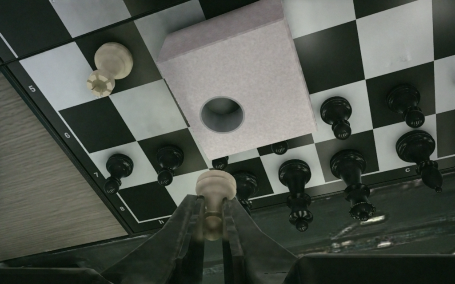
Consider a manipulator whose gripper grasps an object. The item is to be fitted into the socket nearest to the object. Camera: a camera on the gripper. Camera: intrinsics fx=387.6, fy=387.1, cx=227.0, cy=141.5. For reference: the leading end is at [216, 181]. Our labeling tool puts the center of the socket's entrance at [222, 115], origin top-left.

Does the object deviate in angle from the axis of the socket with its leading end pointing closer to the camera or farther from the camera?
closer
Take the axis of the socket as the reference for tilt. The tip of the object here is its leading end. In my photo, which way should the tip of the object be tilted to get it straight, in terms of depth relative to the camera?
Away from the camera
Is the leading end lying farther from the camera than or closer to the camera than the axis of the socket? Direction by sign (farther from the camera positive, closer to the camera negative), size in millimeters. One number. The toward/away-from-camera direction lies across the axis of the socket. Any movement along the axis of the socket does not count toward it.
10
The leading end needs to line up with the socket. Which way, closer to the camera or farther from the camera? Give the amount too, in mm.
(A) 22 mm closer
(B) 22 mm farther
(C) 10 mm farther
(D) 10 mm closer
D
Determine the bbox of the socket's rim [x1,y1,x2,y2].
[201, 97, 243, 132]
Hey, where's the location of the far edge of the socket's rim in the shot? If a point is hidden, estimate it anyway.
[220, 132]
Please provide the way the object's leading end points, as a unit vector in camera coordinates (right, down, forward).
[0.05, -0.74, 0.67]
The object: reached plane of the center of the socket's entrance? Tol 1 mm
no
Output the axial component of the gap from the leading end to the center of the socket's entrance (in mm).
32 mm
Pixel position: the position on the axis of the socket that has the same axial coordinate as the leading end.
[218, 162]
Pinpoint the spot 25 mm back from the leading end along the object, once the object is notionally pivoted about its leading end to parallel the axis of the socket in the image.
[212, 232]
